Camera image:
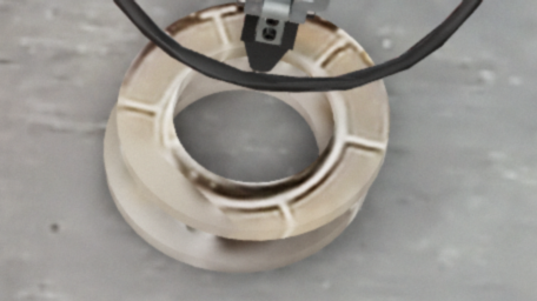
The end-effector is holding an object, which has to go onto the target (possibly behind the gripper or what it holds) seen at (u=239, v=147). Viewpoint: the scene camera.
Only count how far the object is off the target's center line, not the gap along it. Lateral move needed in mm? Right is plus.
-5.5 mm
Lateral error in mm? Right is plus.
5.5 mm
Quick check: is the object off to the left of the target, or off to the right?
It's off to the right.
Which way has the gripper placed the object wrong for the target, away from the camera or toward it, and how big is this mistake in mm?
Away from the camera, 1.8 mm.
